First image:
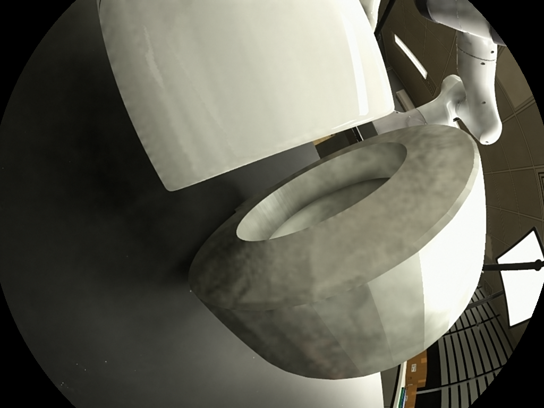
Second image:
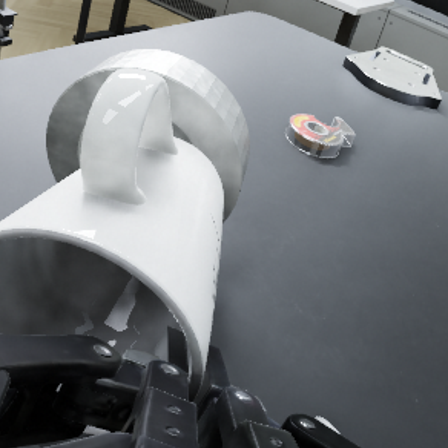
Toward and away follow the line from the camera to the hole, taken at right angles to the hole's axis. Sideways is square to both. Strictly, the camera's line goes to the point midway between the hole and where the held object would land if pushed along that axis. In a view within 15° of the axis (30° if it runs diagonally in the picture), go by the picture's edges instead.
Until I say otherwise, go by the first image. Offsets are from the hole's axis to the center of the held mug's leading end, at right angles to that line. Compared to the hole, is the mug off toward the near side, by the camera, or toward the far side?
Toward the near side, 19.6 mm.
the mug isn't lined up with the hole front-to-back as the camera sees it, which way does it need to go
back, away from the camera
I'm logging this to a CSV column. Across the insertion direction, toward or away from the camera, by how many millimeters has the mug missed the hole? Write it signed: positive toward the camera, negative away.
19.6
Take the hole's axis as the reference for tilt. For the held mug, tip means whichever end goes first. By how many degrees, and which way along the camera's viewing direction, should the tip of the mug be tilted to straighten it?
5° toward the camera
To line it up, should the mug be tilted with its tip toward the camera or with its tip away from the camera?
Tilt it 5° with its tip toward the camera.
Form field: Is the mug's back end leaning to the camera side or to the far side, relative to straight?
The back end leans 5° to the camera side.
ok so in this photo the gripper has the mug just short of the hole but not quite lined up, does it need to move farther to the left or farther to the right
farther to the right
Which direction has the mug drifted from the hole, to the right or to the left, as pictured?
It has drifted to the left.
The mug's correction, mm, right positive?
4.9 mm
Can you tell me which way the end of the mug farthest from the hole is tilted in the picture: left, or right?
Right
